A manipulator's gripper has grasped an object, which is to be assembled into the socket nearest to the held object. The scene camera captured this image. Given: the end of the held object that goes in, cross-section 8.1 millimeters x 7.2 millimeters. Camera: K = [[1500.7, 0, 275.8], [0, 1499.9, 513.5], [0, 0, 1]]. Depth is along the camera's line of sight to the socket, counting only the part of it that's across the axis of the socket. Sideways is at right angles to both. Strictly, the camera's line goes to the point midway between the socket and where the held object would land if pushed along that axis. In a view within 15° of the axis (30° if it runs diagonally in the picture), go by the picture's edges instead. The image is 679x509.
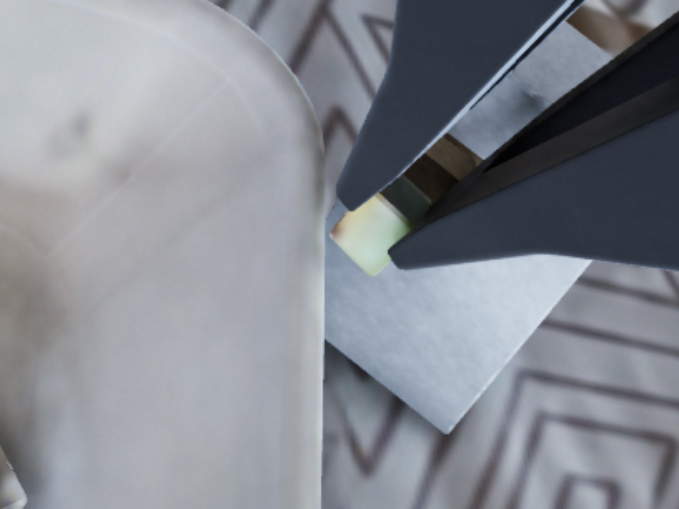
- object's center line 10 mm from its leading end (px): (376, 228)
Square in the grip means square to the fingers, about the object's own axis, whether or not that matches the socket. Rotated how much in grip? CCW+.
+7°
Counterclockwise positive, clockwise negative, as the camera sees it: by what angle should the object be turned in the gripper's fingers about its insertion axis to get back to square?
-7°
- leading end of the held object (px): (393, 207)
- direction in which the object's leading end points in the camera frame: [0.25, -0.42, 0.87]
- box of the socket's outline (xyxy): [387, 118, 477, 215]
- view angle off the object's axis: 18°
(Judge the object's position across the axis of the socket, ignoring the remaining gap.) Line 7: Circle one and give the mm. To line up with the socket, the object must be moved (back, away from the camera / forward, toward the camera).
Back, away from the camera, 2.8 mm
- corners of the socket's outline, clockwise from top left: (420, 118), (477, 163), (442, 215), (387, 172)
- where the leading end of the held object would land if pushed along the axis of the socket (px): (443, 155)
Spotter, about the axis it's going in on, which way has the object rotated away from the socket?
Clockwise
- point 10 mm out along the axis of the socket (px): (395, 205)
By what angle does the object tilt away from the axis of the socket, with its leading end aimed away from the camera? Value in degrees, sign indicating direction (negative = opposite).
+24
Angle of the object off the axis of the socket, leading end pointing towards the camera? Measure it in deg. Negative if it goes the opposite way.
-24
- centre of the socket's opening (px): (431, 168)
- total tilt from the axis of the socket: 24°
